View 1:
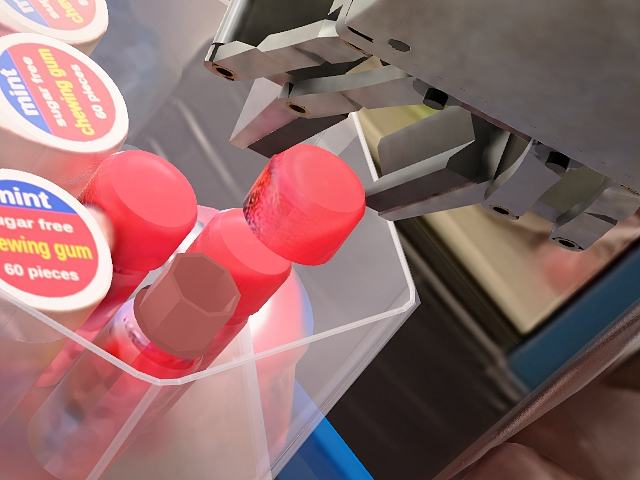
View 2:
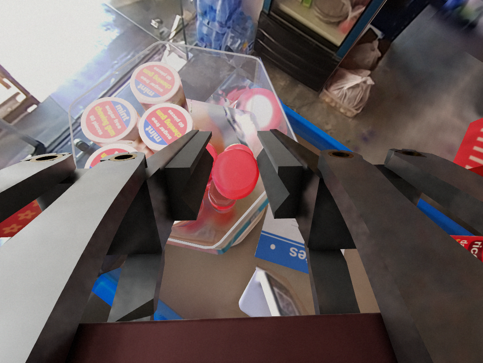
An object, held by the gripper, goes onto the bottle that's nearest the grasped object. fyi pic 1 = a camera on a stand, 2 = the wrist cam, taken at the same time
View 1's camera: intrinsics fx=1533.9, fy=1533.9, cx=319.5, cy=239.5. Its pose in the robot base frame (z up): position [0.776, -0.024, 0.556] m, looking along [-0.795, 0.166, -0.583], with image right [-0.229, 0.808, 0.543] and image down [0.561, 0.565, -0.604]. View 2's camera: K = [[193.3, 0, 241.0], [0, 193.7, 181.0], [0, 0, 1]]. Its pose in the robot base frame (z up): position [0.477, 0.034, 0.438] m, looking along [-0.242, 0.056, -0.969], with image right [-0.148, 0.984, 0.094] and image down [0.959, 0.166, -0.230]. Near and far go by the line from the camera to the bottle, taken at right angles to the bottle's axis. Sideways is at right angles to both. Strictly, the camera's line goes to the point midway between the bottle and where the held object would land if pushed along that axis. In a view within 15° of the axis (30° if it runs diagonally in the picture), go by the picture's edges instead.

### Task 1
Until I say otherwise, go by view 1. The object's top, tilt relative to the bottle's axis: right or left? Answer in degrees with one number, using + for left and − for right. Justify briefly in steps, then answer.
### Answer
Leading end at [289, 226]
20 mm back along its center line: [325, 176]
If it were straight, that would be at [329, 180]
The difference has a component of 5.9 px left
At about 3.78 px/mm, that's 5.9 / 3.78 = 1.6 mm
Its top leans asin(1.6 / 20) = 5° that way, so its leading end points right
Answer: 5

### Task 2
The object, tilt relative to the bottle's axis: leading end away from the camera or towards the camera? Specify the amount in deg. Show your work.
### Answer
If it were straight, the object would be seen about 54° from end-on
It's seen about 55° from end-on
Its top leans 55 - 54 = 1° away from the camera, so its leading end points towards the camera
Answer: towards, 1°

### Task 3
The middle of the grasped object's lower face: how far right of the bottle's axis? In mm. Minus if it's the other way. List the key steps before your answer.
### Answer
Leading end at [289, 226], bottle at [205, 284]
Gap along the axis ≈ 32.1 mm
Pushed straight on, it lands at [229, 295]
Its miss has a component of 25.7 px right
Scale that way ≈ 3.53 px/mm
Offset = 25.7 / 3.53 = 7.3 mm
Answer: 7.3

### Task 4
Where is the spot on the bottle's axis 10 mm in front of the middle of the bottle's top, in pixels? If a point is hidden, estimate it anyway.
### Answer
[223, 263]

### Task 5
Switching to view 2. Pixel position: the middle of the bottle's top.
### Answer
[223, 188]

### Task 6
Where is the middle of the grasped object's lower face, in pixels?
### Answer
[235, 178]

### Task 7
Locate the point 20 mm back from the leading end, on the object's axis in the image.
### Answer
[235, 168]

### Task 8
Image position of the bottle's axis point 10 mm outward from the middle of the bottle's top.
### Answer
[223, 186]

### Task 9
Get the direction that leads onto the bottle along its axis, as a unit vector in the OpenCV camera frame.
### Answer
[-0.09, 0.23, 0.97]

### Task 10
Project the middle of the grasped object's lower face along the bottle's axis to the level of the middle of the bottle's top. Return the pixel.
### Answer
[232, 187]

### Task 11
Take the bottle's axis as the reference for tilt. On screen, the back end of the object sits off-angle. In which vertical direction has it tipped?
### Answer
Up
